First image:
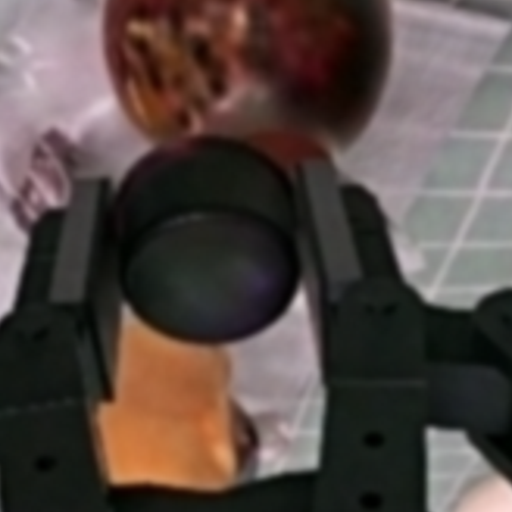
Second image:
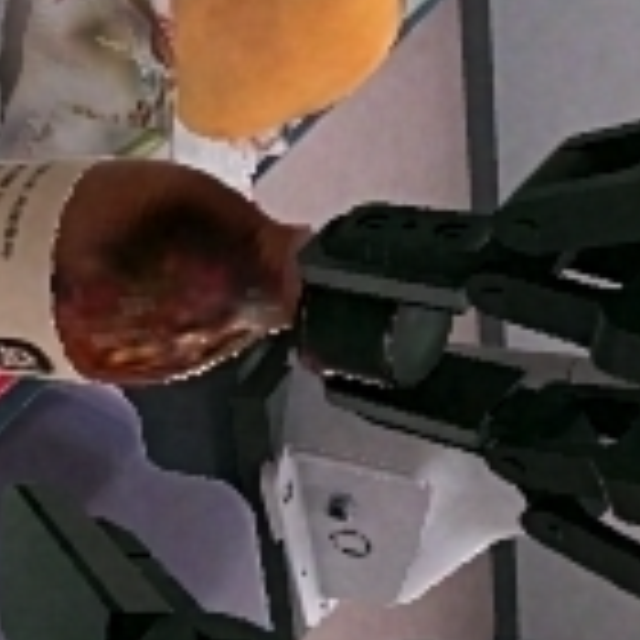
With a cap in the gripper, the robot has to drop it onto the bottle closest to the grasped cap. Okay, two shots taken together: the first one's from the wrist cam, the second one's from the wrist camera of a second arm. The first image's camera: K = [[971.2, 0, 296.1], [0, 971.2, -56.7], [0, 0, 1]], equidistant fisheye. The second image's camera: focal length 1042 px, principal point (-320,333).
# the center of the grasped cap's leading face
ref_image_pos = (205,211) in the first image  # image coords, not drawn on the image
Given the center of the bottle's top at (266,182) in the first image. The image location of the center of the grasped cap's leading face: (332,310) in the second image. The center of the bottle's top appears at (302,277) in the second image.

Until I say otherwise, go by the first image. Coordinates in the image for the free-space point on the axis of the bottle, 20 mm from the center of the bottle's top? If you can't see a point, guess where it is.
(276,267)

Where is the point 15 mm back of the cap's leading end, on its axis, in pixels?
(209,262)

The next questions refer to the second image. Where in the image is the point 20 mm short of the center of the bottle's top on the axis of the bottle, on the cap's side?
(396,280)

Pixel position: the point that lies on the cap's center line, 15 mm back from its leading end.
(395,323)

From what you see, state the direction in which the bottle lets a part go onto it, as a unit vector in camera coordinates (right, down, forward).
[-0.65, -0.08, 0.76]

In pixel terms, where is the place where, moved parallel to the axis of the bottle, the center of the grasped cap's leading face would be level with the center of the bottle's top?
(312,309)

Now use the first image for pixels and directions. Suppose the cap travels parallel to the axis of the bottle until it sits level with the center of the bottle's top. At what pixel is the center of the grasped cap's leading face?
(204,193)

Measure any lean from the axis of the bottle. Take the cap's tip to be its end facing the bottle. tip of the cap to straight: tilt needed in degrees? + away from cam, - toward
-14°

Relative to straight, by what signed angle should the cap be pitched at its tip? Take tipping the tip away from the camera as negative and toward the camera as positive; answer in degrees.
+14°

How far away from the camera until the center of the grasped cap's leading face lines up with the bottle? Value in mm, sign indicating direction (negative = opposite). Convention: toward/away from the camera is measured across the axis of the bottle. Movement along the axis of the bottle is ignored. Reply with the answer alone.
-1.6

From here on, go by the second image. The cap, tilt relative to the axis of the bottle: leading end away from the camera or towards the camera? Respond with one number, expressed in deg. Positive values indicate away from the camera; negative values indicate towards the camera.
+11

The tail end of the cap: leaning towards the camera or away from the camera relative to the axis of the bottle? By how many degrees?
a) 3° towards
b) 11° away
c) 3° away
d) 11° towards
d
